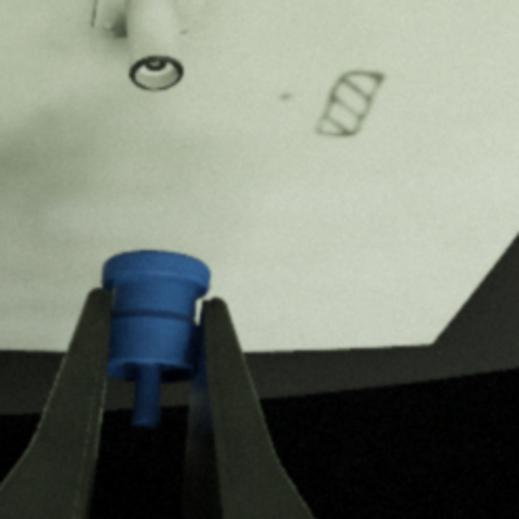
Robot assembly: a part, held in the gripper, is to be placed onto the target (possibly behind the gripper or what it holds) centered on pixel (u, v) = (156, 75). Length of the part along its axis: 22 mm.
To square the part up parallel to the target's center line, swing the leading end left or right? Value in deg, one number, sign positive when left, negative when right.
7.4
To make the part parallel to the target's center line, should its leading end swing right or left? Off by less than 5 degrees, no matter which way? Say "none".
left
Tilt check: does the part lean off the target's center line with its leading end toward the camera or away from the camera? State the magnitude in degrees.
toward, 9.6 degrees
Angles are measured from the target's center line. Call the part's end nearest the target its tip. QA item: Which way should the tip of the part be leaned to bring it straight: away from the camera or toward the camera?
The tip should be leaned 9.6° away from the camera.
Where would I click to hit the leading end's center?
(156, 266)
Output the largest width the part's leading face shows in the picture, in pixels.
108 px
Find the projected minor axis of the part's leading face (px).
33 px
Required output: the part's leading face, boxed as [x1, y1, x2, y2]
[102, 248, 210, 282]
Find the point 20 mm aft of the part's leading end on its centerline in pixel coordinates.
(146, 409)
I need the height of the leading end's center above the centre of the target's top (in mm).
33.5 mm
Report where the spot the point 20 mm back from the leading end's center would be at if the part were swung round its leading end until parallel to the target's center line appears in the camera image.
(165, 402)
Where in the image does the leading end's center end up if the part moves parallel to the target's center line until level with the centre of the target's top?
(142, 74)
